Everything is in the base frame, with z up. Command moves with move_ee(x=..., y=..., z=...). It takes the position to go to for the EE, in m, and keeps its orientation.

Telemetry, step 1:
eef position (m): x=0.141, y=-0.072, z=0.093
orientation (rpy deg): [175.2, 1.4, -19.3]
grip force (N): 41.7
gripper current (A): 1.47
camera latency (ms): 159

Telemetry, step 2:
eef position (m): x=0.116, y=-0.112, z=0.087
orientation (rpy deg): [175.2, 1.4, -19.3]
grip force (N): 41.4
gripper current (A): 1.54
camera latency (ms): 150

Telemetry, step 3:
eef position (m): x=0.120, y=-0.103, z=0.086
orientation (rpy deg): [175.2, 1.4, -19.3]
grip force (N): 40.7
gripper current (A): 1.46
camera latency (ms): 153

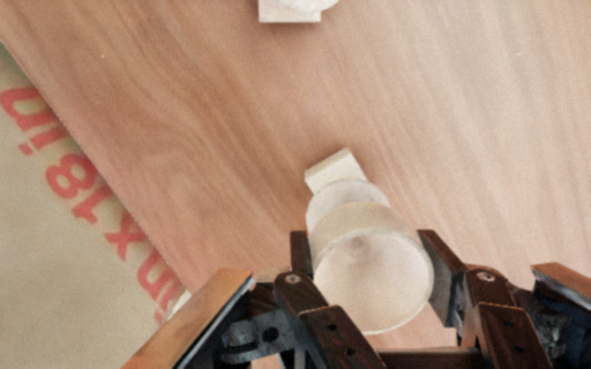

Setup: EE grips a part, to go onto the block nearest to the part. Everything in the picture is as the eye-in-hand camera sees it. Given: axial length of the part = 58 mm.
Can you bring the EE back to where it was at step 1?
move_ee(x=0.141, y=-0.072, z=0.093)
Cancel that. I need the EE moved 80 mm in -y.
move_ee(x=0.120, y=-0.183, z=0.086)
